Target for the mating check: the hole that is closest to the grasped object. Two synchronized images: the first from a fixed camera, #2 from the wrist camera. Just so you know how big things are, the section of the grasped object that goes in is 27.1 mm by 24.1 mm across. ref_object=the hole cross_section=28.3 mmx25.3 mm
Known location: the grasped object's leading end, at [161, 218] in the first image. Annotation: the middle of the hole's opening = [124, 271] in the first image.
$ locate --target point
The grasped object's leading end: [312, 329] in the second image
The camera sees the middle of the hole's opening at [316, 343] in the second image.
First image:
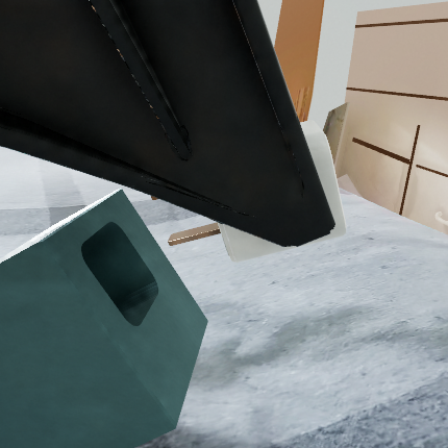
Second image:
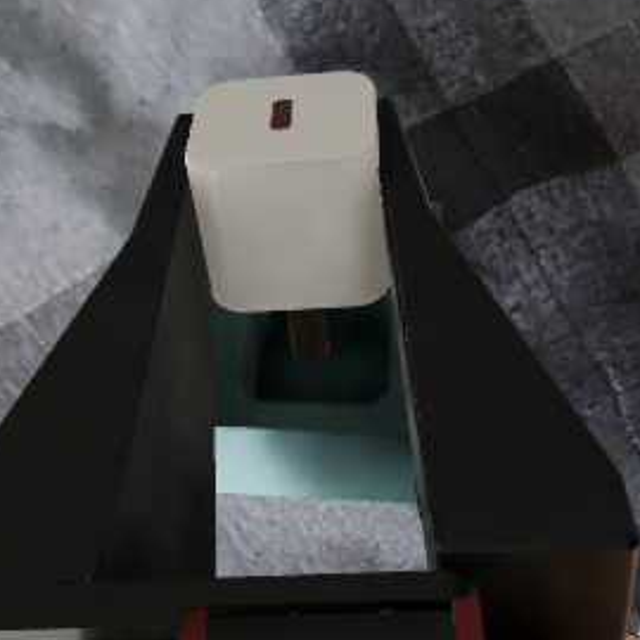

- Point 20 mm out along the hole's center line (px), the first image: [187, 237]
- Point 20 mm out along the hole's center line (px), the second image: [306, 283]
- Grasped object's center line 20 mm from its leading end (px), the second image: [299, 240]
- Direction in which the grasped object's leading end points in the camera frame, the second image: [0.14, 0.85, 0.51]
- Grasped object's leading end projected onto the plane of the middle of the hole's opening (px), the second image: [321, 380]
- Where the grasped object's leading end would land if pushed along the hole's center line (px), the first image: [105, 248]

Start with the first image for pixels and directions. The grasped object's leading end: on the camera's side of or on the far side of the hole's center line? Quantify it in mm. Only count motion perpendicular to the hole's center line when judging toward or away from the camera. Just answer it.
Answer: 2.7 mm to the camera's side

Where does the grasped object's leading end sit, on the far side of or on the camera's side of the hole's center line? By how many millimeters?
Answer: 2.7 mm to the camera's side

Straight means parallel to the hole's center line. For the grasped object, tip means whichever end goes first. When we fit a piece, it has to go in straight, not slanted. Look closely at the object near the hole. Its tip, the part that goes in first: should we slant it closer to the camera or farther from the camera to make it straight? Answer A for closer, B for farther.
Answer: B

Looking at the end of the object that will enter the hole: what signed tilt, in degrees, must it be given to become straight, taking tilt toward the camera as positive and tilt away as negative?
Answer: -4°

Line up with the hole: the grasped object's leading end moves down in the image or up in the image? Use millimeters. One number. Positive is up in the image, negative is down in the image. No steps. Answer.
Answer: -7.6

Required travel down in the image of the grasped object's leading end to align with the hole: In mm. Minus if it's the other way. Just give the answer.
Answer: 7.6

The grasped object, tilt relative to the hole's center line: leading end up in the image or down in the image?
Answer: Up

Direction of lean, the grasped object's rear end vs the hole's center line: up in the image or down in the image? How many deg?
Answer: 13° down

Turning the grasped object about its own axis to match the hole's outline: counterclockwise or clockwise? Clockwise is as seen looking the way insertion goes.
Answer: Clockwise

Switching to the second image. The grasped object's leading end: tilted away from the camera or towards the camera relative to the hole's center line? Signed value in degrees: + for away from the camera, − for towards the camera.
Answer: -14
